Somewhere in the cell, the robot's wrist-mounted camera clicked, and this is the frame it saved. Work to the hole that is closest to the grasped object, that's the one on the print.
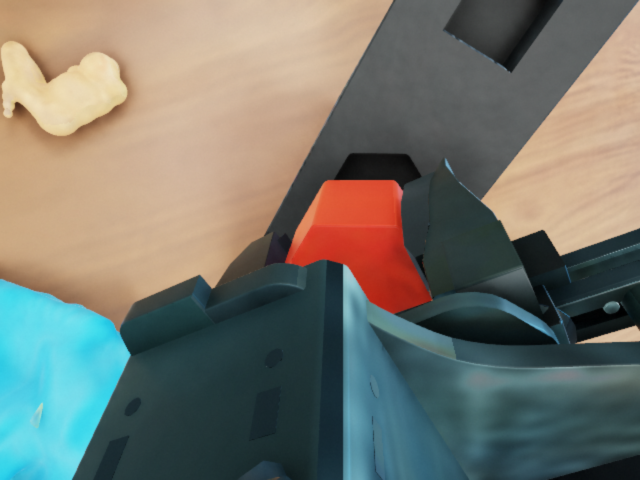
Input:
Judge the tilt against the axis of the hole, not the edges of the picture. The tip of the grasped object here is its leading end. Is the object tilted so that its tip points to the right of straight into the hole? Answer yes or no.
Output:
no
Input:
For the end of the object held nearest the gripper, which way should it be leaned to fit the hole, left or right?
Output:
left
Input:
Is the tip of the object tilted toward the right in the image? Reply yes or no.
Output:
no
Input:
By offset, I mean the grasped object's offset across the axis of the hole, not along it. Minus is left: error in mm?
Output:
-3.0 mm
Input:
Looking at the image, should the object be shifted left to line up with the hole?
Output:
No
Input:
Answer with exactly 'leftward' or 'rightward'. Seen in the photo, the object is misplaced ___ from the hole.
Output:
leftward
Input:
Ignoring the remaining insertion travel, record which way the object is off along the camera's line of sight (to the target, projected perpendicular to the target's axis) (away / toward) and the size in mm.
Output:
Toward, 2.7 mm
